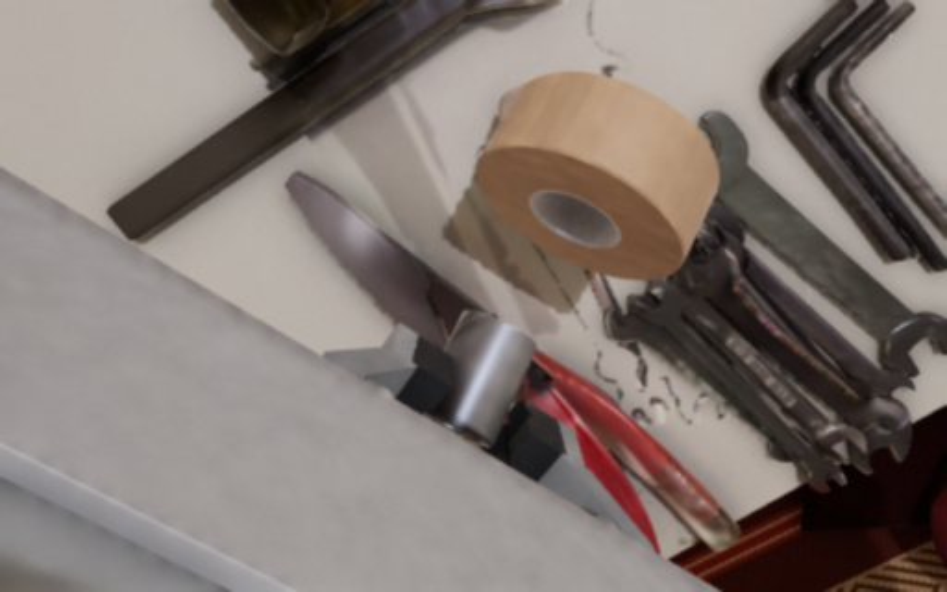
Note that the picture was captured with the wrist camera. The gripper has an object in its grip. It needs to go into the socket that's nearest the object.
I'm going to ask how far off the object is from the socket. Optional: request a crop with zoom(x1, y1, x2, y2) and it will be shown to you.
zoom(400, 110, 850, 560)
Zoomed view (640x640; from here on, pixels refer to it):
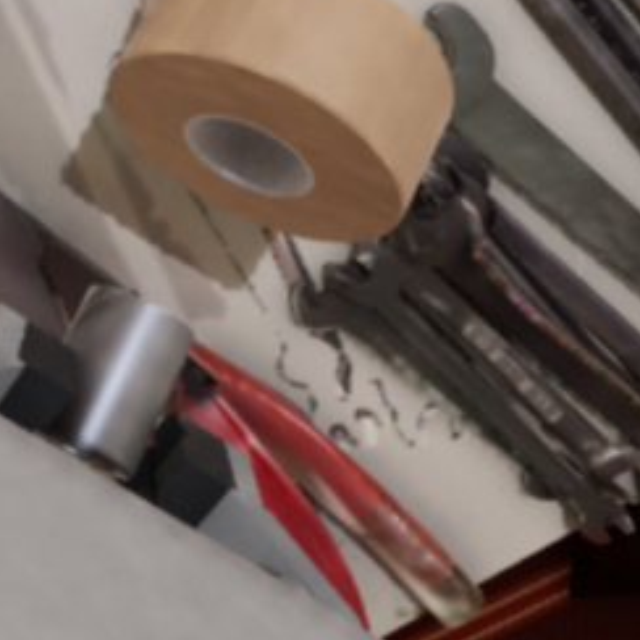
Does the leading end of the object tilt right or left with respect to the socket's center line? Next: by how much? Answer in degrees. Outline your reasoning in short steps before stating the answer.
Leading end at (142, 311)
20 mm back along its center line: (92, 417)
If it were straight, that would be at (86, 414)
The difference has a component of 6.8 px right
At about 6.01 px/mm, that's 6.8 / 6.01 = 1.1 mm
Its tail end leans asin(1.1 / 20) = 3° that way, so its leading end points left
Final answer: left, 3°
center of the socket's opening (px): (246, 157)
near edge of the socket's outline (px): (262, 130)
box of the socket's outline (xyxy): [188, 117, 308, 194]
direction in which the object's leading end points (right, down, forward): [0.43, -0.87, 0.25]
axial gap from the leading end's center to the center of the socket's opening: 34.5 mm
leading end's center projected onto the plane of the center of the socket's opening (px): (230, 149)
